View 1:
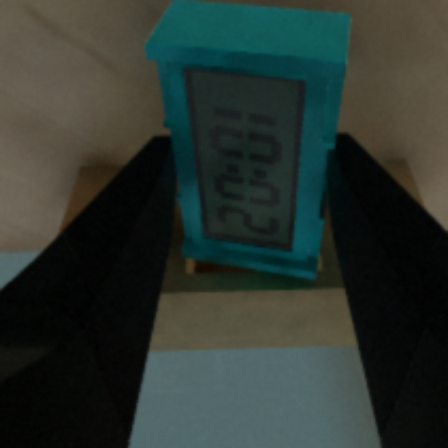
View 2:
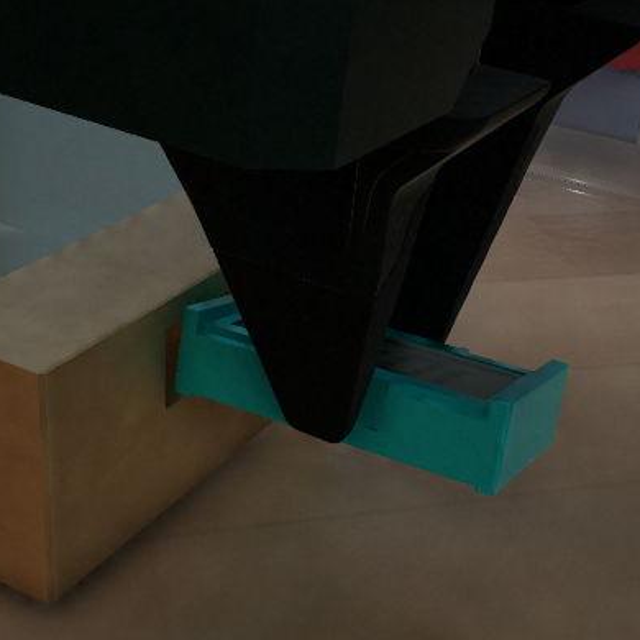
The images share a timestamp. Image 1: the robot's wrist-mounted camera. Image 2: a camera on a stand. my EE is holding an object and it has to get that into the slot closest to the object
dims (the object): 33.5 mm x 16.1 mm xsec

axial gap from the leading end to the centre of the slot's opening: 2 mm
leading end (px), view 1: (253, 242)
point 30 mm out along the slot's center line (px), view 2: (355, 381)
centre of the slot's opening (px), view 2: (219, 334)
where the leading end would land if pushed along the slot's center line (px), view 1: (253, 246)
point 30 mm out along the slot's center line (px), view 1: (253, 160)
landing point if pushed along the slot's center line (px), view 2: (219, 330)
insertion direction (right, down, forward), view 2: [-0.88, -0.28, 0.38]
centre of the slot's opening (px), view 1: (252, 244)
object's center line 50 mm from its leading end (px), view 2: (468, 406)
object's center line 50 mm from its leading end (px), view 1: (251, 84)
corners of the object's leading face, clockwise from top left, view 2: (183, 306), (276, 281), (265, 357), (171, 391)
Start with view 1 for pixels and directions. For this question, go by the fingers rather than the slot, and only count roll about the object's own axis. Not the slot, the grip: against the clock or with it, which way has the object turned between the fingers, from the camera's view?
with
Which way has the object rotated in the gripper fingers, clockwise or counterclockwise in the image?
Clockwise
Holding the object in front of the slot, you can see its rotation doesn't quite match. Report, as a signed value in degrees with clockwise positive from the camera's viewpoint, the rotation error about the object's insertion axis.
+13 degrees
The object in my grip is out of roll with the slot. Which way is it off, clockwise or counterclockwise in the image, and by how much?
Clockwise, by 13°.
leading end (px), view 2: (227, 333)
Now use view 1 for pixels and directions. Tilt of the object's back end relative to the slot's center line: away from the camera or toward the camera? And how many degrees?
toward, 2 degrees
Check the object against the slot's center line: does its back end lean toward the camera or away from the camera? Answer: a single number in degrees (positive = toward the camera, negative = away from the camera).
2
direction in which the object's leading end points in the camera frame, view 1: [0.02, 0.73, 0.68]
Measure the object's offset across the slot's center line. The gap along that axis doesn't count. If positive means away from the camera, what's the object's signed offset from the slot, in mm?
-1 mm
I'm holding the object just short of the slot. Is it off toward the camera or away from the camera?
It's off toward the camera.
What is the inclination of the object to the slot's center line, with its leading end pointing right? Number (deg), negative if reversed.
1
